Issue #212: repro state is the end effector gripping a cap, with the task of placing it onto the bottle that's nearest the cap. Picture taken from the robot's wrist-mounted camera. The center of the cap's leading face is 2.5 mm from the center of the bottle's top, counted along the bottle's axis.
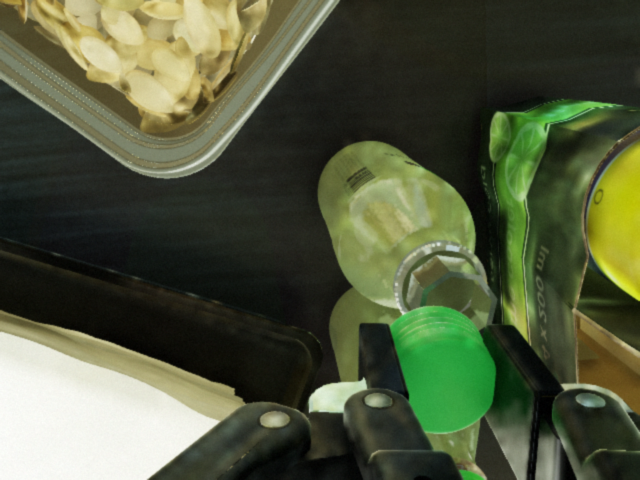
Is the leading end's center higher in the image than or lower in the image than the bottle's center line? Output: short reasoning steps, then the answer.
Leading end at [429, 350], bottle at [457, 309]
Gap along the axis ≈ 2.5 mm
Pushed straight on, it lands at [427, 346]
Its miss has a component of 36.7 px down in the image
Scale that way ≈ 3.73 px/mm
Offset = 36.7 / 3.73 = 9.8 mm
=> lower
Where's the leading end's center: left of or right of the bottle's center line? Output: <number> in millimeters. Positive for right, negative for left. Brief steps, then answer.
Leading end at [429, 350], bottle at [457, 309]
Gap along the axis ≈ 2.5 mm
Pushed straight on, it lands at [427, 346]
Its miss has a component of 28.4 px left
Scale that way ≈ 3.92 px/mm
Offset = 28.4 / 3.92 = 7.2 mm
=> -7.2
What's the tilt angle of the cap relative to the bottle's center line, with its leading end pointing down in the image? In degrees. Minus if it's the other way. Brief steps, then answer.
Leading end at [429, 350]
10 mm back along its center line: [436, 370]
If it were straight, that would be at [439, 368]
The difference has a component of 2.0 px down in the image
At about 3.92 px/mm, that's 2.0 / 3.92 = 0.5 mm
Its tail end leans asin(0.5 / 10) = 3° that way, so its leading end points up in the image
=> -3
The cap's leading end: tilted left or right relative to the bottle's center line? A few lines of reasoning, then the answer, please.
Leading end at [429, 350]
10 mm back along its center line: [436, 370]
If it were straight, that would be at [439, 368]
The difference has a component of 2.1 px left
At about 4.19 px/mm, that's 2.1 / 4.19 = 0.5 mm
Its tail end leans asin(0.5 / 10) = 3° that way, so its leading end points right
=> right
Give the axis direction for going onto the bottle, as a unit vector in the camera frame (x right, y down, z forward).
[-0.07, -0.25, 0.97]
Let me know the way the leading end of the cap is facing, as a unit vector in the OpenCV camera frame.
[-0.02, -0.30, 0.95]
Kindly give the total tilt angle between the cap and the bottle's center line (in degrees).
4°
